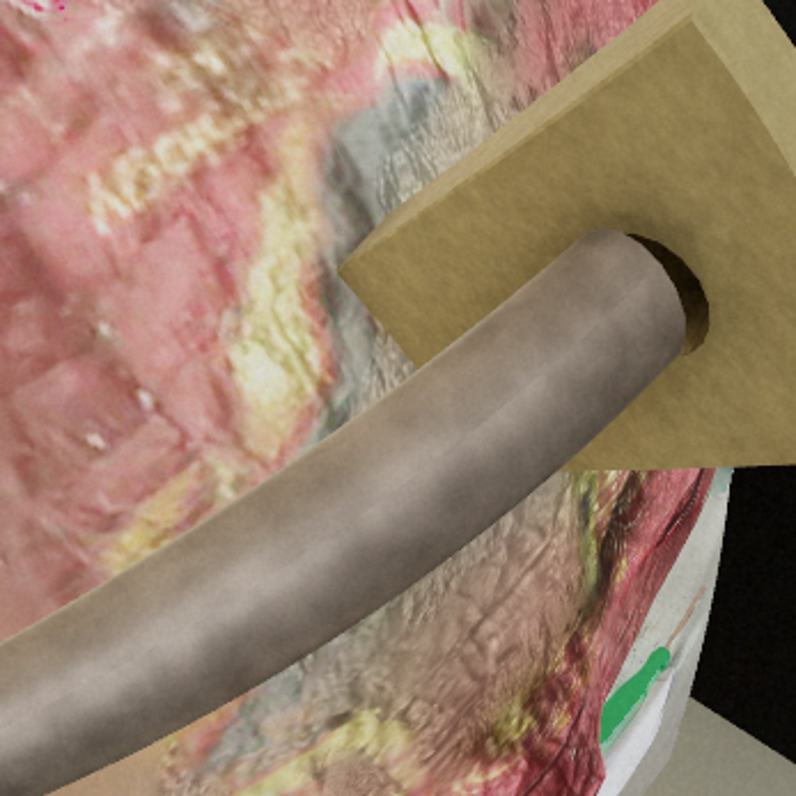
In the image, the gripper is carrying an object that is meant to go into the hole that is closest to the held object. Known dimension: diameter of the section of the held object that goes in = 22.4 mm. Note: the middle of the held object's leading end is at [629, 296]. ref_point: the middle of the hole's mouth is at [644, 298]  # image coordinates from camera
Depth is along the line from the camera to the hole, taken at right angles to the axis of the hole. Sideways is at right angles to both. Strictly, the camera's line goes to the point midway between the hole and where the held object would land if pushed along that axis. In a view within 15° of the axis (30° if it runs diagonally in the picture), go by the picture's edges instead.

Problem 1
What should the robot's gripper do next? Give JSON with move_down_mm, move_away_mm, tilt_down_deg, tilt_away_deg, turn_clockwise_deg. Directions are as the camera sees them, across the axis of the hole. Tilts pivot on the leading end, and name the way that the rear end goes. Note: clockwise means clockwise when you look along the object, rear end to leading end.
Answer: {"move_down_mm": 2.2, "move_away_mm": 4.6, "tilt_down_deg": 14, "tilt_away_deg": -6, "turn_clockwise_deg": 0}
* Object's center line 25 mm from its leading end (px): [518, 396]
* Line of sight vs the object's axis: 55°
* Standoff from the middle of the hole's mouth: 5.9 mm
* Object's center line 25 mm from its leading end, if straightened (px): [553, 418]
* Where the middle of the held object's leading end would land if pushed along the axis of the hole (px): [643, 272]
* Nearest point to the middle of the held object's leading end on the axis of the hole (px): [631, 323]
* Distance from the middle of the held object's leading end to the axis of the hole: 5.1 mm
